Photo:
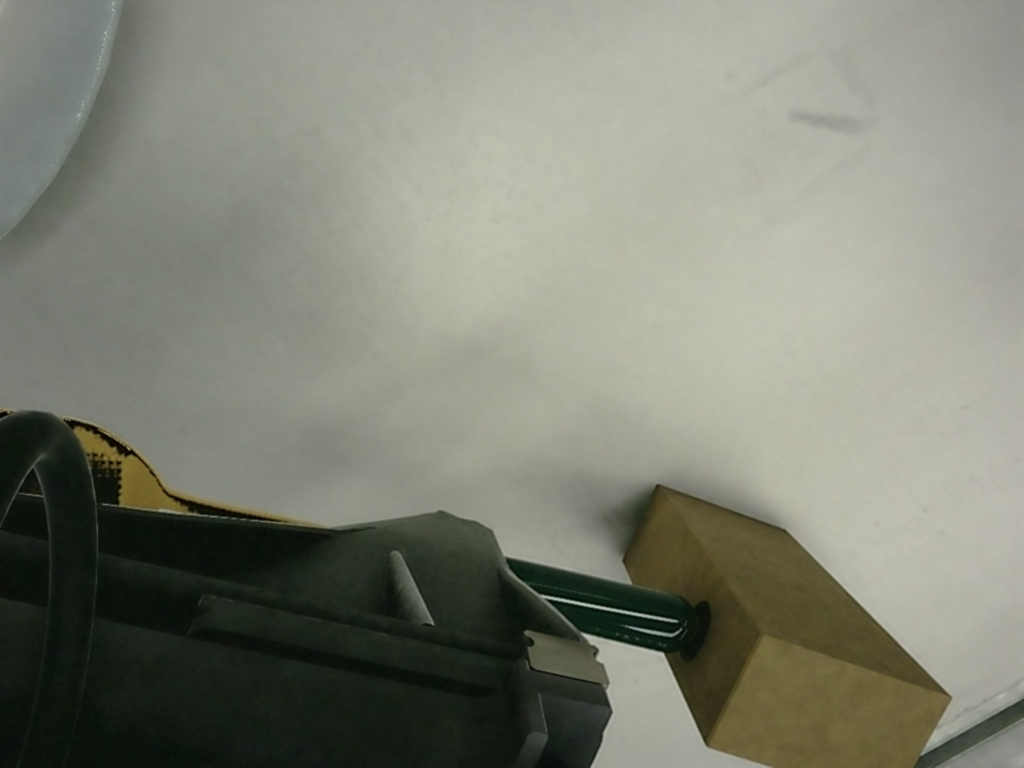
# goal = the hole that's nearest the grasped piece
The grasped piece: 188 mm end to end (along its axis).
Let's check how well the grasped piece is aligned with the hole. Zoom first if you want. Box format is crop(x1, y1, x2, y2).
crop(480, 450, 760, 730)
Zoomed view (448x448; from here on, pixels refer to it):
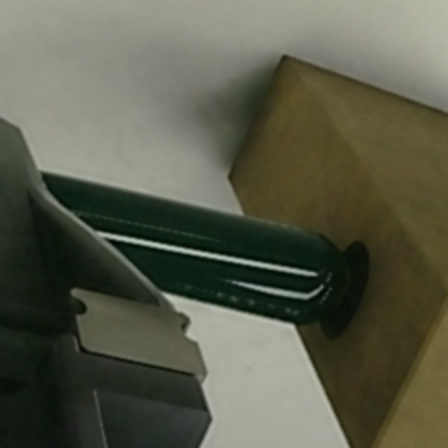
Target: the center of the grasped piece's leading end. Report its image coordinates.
(340, 287)
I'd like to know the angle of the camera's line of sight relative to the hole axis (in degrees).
64
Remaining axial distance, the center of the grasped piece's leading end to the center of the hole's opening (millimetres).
1 mm
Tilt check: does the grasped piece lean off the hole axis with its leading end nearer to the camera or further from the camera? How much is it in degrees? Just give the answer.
2 deg further
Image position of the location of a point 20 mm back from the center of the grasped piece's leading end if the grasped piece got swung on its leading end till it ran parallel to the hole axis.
(220, 247)
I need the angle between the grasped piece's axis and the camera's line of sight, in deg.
62
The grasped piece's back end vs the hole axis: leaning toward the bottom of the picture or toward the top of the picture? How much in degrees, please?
4 deg down
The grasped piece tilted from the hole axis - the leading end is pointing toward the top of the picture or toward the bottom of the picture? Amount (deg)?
4 deg up
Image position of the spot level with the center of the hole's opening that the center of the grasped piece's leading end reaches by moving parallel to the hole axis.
(344, 288)
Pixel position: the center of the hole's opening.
(344, 290)
